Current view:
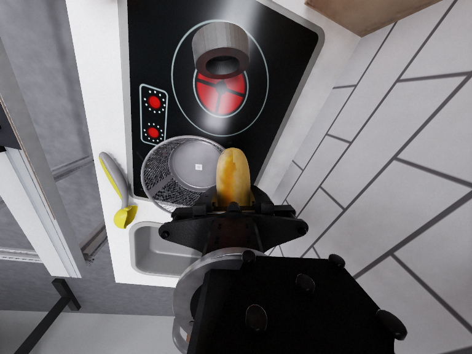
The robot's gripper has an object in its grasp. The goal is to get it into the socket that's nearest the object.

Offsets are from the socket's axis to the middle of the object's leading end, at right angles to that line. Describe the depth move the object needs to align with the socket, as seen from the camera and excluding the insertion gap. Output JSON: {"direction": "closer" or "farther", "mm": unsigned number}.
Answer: {"direction": "closer", "mm": 7.9}
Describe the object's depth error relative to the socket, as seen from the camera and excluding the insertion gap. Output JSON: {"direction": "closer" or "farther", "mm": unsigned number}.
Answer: {"direction": "farther", "mm": 7.9}
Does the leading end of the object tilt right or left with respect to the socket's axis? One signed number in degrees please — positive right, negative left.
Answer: 4.5
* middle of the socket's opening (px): (222, 66)
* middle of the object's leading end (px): (232, 147)
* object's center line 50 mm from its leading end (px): (233, 194)
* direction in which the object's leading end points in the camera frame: [-0.03, -0.98, -0.21]
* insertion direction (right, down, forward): [-0.11, -0.97, -0.22]
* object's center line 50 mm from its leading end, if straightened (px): (237, 193)
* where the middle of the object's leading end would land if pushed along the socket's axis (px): (223, 71)
